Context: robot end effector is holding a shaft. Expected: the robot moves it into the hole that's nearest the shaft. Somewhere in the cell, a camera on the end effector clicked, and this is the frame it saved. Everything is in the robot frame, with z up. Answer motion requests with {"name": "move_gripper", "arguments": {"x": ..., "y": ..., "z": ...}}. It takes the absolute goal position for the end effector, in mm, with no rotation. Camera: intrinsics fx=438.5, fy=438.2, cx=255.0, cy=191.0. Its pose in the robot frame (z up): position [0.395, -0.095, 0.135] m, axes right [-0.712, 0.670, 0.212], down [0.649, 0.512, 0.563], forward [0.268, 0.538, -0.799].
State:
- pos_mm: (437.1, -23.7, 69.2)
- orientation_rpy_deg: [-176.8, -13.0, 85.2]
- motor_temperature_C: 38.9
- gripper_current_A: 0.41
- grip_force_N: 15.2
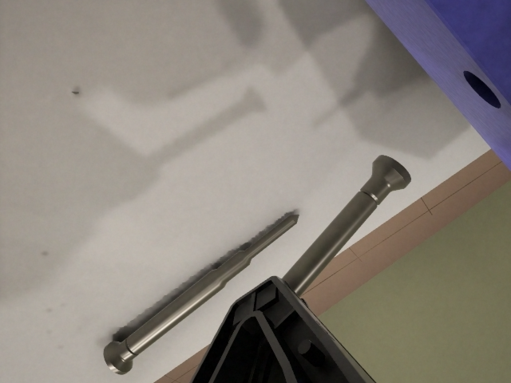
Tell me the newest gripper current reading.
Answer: 0.41 A
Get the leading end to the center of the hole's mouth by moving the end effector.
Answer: {"name": "move_gripper", "arguments": {"x": 411.8, "y": -28.0, "z": 72.2}}
